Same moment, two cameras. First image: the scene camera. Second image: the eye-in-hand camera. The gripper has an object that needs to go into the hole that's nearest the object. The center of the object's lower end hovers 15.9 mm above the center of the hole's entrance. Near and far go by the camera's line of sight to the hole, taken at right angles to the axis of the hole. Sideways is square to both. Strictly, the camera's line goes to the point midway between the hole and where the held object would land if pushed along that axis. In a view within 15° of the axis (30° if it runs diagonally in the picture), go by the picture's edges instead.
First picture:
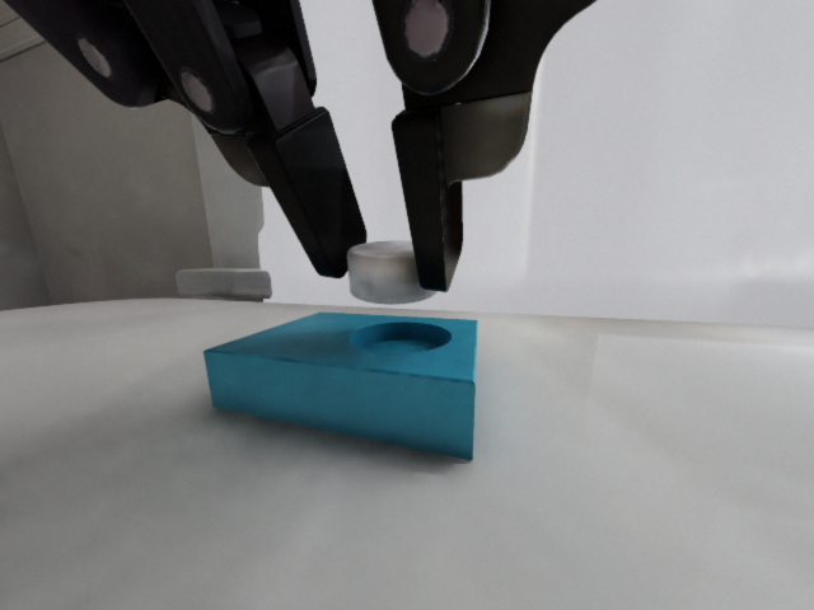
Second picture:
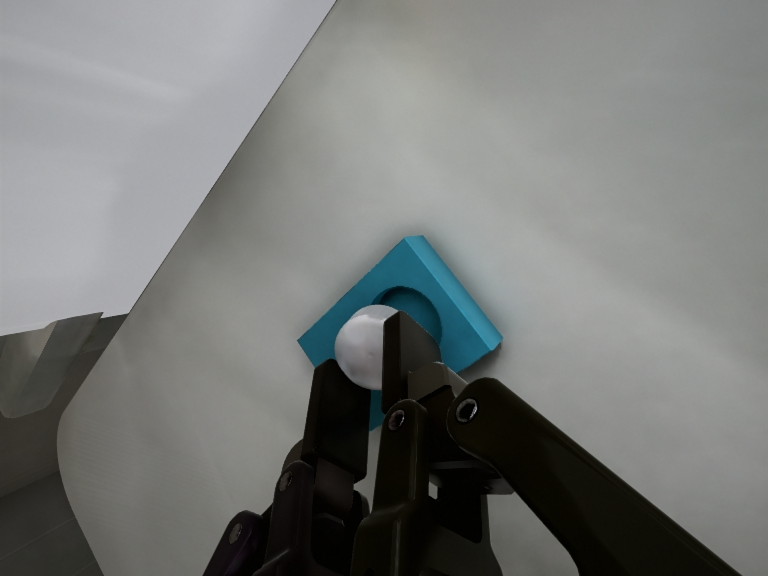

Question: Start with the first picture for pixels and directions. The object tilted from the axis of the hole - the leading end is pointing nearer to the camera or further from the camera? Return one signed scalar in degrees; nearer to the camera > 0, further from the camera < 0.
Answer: -14

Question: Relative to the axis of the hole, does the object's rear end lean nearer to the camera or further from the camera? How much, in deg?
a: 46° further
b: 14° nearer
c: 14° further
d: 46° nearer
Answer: b

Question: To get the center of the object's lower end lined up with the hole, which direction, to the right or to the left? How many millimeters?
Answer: 2 mm right

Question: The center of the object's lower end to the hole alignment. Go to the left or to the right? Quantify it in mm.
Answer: 2 mm right
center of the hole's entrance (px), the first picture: [401, 334]
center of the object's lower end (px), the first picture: [394, 286]
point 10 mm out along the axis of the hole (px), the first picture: [400, 304]
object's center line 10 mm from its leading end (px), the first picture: [393, 255]
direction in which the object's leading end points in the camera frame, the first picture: [0.01, 0.91, 0.41]
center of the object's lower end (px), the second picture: [381, 340]
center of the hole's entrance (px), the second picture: [402, 327]
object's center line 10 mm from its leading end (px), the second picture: [372, 352]
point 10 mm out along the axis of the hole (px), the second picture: [390, 333]
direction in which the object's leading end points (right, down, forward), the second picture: [0.28, -0.28, 0.92]
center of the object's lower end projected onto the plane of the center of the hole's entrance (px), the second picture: [400, 330]
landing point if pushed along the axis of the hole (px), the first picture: [395, 334]
